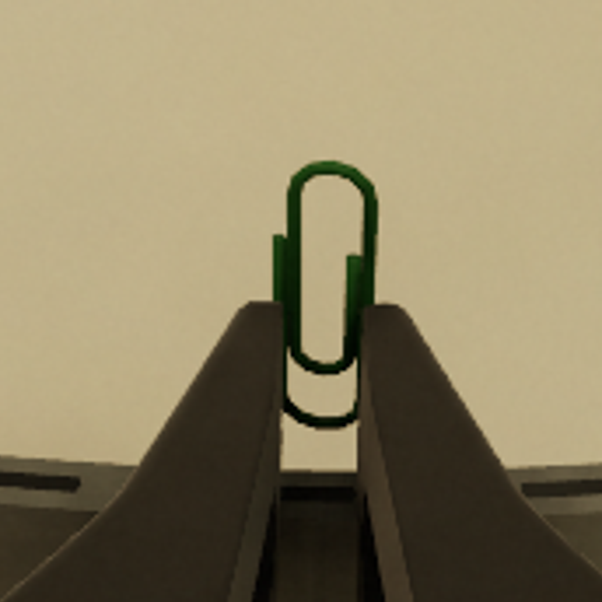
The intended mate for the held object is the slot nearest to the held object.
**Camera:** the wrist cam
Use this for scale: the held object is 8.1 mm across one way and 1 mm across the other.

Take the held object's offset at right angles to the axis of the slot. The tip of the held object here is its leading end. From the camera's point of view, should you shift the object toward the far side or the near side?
The near side
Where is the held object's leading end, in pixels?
(320, 428)
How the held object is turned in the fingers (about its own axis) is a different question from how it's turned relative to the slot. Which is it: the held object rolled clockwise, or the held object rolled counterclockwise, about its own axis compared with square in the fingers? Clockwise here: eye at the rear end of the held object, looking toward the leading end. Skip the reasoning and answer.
Clockwise
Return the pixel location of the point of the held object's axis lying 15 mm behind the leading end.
(323, 302)
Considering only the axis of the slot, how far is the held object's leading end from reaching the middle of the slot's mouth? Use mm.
2.4 mm
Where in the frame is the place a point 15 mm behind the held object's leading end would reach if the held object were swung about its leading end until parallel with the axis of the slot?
(322, 275)
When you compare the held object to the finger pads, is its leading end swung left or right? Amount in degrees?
0°
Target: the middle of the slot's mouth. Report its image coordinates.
(299, 493)
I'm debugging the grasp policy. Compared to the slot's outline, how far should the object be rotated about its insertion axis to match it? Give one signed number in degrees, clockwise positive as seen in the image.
-11°
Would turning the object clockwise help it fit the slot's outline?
No.
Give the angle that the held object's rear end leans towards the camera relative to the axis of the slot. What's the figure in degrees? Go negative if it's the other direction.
15
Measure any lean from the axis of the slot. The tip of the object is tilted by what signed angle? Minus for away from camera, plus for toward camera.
-15°
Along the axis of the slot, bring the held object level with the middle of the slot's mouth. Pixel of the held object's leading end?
(320, 450)
